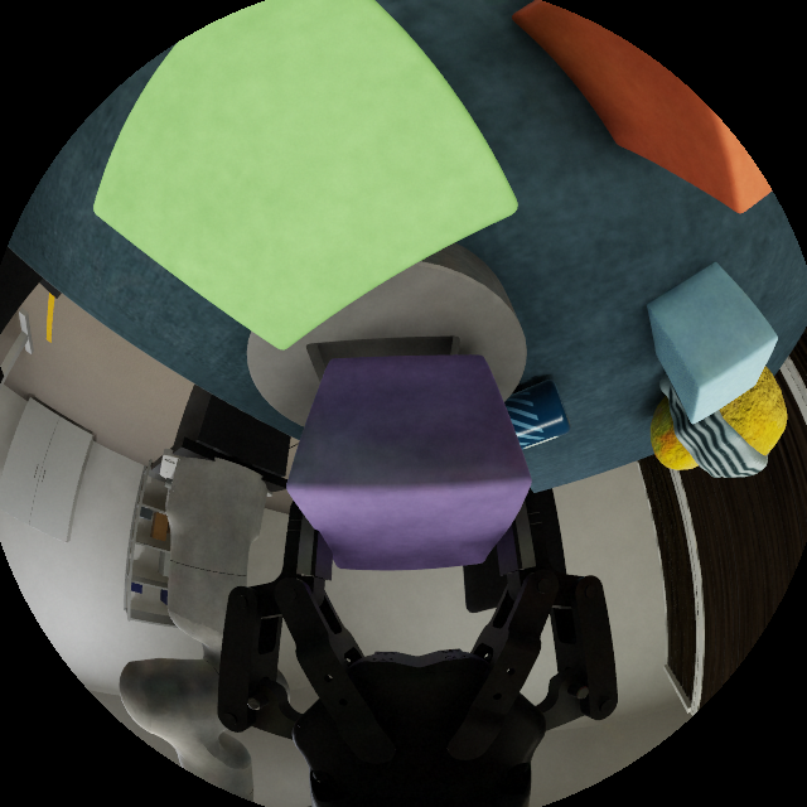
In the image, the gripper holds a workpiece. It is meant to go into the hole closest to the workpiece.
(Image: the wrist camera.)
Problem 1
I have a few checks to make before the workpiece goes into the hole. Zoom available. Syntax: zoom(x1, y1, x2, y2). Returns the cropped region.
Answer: zoom(240, 200, 650, 610)
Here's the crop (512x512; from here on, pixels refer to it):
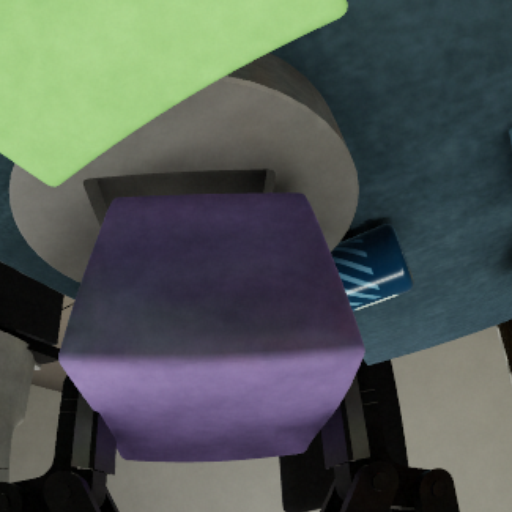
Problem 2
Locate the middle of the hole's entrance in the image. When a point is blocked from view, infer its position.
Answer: (184, 231)
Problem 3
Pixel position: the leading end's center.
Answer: (210, 265)
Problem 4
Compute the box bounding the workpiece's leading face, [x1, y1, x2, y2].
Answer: [112, 190, 305, 320]
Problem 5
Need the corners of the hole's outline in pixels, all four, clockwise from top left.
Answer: (80, 179), (276, 168), (258, 269), (121, 274)
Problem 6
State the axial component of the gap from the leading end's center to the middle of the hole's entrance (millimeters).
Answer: 17.8 mm
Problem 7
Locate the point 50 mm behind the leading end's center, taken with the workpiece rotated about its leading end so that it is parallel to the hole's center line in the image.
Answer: (216, 386)
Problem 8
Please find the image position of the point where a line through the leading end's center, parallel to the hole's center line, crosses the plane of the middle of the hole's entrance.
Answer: (208, 230)
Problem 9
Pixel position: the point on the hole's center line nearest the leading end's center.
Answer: (184, 266)
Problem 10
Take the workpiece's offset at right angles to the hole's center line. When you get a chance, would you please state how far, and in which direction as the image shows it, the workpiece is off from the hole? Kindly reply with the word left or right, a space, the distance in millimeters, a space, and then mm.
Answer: right 10.7 mm
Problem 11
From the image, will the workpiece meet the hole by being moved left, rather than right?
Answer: Yes
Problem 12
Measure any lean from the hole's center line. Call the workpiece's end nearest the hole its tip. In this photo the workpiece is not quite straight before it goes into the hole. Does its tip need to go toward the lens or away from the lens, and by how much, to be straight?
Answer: Toward the lens, 18°
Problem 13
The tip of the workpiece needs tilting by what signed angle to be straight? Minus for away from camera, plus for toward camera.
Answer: +18°
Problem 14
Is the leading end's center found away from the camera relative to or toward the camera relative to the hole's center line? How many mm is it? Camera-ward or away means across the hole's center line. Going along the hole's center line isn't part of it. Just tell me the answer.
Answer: 0.0 mm
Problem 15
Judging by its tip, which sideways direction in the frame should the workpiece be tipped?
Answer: Left
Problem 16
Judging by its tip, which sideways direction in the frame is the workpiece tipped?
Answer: Right
